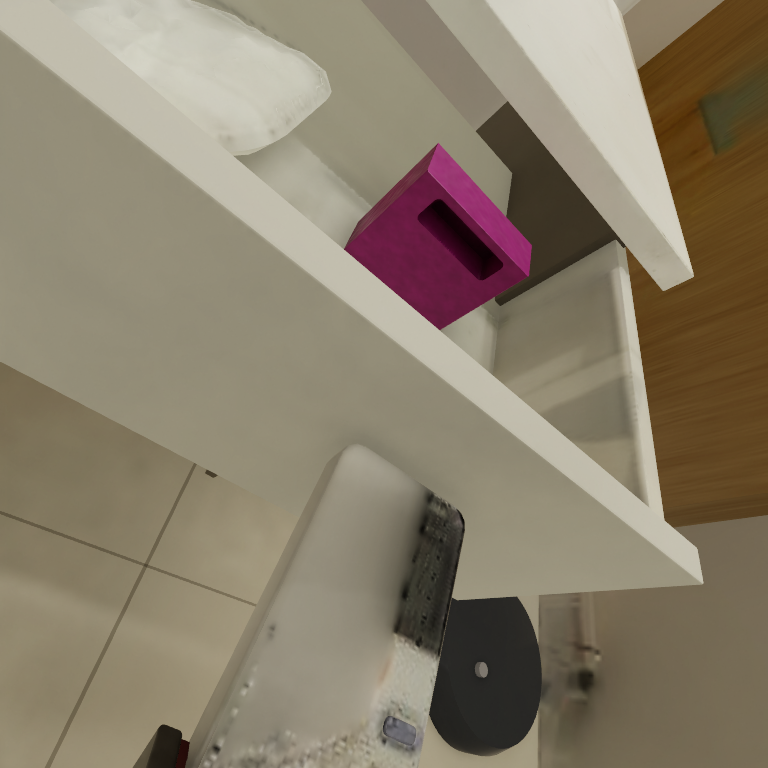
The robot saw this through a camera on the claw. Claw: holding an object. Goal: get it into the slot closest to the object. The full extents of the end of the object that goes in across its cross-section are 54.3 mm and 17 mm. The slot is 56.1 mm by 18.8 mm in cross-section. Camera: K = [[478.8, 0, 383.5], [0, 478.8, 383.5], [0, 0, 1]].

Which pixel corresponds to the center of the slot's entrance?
(461, 242)

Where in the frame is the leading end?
(400, 482)

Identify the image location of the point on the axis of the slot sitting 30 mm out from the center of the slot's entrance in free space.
(452, 274)

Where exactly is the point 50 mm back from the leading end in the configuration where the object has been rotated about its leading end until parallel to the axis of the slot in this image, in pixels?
(363, 627)

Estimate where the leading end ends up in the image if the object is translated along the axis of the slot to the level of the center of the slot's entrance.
(462, 241)

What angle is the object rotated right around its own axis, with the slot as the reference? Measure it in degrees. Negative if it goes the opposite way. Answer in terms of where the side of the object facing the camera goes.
-9

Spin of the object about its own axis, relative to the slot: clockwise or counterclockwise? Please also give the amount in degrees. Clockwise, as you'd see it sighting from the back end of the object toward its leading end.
Counterclockwise, 9 degrees

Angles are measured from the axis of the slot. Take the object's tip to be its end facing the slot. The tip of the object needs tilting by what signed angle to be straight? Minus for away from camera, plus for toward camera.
+5°

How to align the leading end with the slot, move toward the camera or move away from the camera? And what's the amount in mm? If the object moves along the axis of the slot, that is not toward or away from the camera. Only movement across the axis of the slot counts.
Away, 1 mm
